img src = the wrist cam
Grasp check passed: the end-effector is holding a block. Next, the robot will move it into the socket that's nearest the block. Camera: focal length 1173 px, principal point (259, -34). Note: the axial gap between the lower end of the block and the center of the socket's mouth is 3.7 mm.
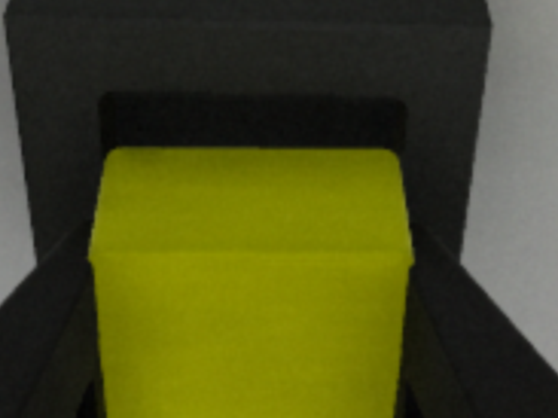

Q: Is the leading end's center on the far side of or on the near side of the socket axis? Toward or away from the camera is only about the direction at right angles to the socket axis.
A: far side

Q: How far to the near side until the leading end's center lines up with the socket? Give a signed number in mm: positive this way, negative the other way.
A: 2
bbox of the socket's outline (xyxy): [96, 90, 409, 315]

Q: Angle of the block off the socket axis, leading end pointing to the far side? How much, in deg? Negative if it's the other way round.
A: 1

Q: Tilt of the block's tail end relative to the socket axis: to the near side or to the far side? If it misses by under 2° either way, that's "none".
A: none
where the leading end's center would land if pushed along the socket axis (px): (253, 225)
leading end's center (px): (252, 252)

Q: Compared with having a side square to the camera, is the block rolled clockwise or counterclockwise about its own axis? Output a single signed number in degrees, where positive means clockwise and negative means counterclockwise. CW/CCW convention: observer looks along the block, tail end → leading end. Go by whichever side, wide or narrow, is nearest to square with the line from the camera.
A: -1
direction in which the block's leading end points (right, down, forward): [0.00, -0.51, 0.86]
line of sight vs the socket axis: 44°

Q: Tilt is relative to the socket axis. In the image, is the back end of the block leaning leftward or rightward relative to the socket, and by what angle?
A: Rightward, 2°

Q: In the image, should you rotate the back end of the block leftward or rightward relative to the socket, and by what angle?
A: Leftward, 2°
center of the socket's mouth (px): (251, 210)
